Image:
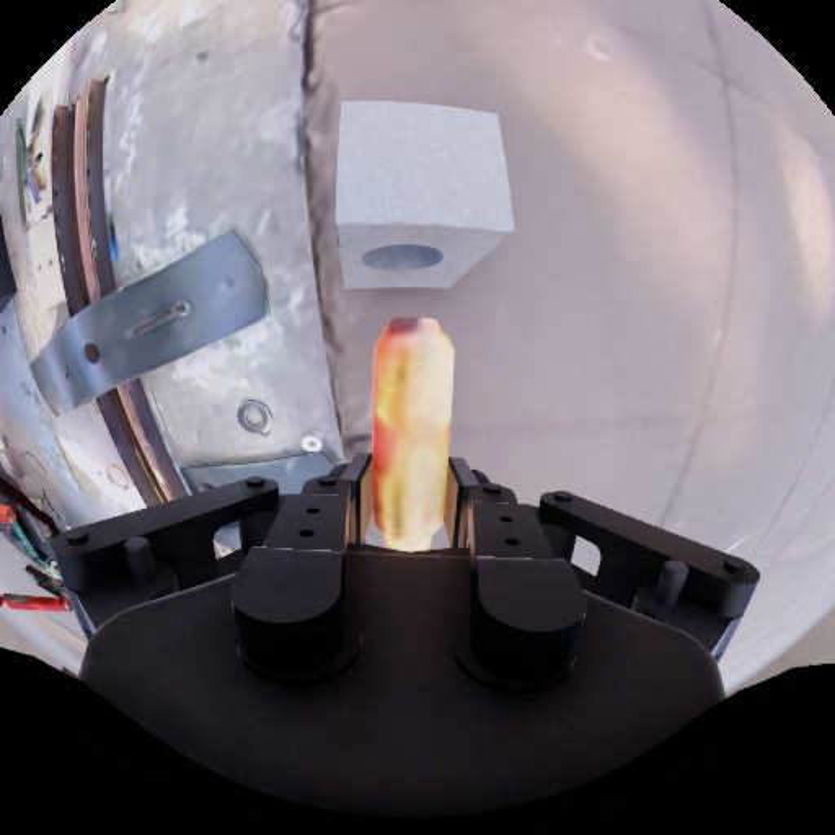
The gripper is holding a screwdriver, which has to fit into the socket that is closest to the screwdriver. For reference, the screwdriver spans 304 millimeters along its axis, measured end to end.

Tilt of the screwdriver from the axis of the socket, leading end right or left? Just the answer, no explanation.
Right
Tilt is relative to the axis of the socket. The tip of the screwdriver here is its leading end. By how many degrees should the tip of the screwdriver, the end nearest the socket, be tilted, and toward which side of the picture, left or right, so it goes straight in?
4° to the left
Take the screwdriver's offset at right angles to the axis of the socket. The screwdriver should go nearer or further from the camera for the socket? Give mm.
Further, 6 mm.
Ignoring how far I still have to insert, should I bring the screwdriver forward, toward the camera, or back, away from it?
I should bring it back.
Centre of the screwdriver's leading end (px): (415, 321)
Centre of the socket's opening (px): (402, 258)
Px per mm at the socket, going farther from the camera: 0.8
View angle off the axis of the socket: 71°
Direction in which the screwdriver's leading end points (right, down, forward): [0.04, -0.99, -0.12]
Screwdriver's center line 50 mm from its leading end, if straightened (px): (420, 463)
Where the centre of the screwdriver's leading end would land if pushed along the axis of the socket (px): (412, 253)
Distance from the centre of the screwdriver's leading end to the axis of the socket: 7 mm
